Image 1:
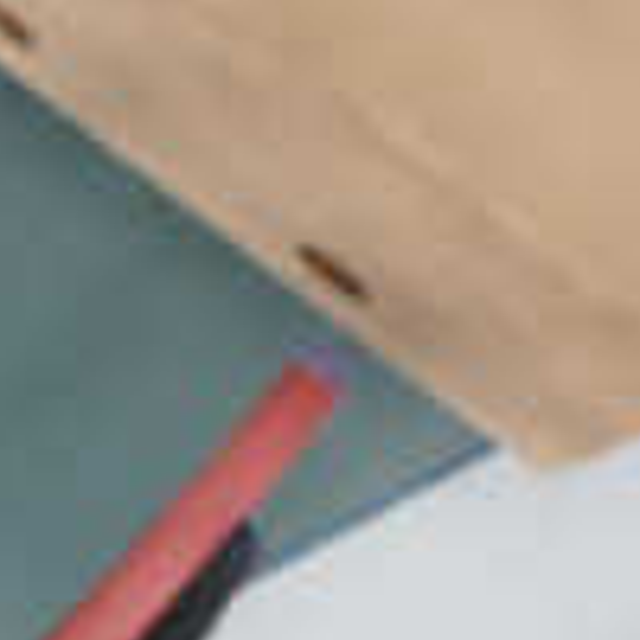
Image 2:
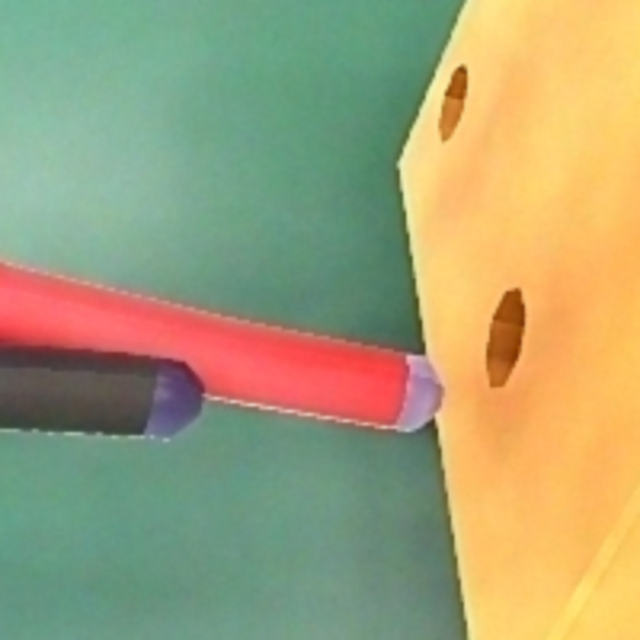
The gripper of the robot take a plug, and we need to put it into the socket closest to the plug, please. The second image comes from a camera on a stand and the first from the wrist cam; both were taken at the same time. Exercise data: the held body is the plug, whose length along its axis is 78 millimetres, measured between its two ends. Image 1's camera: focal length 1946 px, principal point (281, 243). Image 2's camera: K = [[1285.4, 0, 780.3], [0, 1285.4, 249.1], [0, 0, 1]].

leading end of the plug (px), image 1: (336, 350)
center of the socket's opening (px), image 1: (334, 274)
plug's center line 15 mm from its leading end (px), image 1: (223, 501)
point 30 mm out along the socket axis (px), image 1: (97, 582)
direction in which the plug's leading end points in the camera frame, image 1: [0.59, -0.78, 0.21]
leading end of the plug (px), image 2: (440, 397)
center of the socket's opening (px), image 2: (505, 337)
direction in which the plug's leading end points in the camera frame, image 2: [0.84, 0.19, 0.51]
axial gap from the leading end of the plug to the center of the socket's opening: 4.0 mm
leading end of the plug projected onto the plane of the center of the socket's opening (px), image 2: (496, 406)
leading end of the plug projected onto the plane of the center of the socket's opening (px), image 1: (366, 310)

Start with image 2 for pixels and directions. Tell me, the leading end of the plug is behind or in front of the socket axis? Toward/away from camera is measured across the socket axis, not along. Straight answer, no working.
in front

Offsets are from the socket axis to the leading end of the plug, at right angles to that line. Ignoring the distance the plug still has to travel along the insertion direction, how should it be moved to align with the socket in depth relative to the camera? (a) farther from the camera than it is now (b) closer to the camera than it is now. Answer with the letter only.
a

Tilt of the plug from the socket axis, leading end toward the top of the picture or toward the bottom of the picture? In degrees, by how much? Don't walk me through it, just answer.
1° up

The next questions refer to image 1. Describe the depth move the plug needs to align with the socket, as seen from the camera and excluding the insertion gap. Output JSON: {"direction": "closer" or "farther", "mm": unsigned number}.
{"direction": "closer", "mm": 3.2}

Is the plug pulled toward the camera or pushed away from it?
pushed
